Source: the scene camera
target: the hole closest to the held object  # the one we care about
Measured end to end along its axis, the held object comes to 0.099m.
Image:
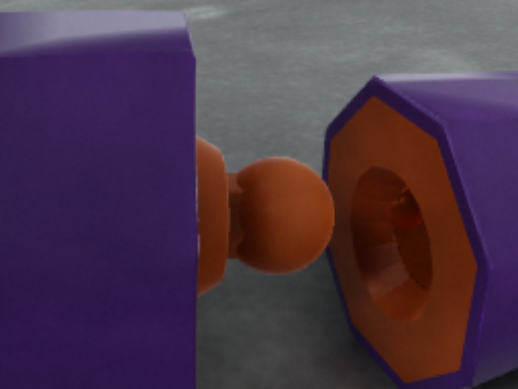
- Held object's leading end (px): [332, 215]
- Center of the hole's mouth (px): [389, 244]
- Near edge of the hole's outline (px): [428, 237]
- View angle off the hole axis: 62°
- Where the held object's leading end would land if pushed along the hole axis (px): [407, 199]
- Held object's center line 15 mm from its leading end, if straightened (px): [182, 246]
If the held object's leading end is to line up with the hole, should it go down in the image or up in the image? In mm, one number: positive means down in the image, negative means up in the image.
+4
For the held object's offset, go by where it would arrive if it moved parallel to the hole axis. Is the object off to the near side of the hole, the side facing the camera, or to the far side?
near
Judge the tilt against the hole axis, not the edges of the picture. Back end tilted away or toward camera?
away
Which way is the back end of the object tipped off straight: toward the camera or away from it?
The back end is tipped away from the camera.
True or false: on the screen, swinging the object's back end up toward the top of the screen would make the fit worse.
True
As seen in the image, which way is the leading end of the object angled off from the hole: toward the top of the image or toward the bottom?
bottom
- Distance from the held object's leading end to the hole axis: 7 mm
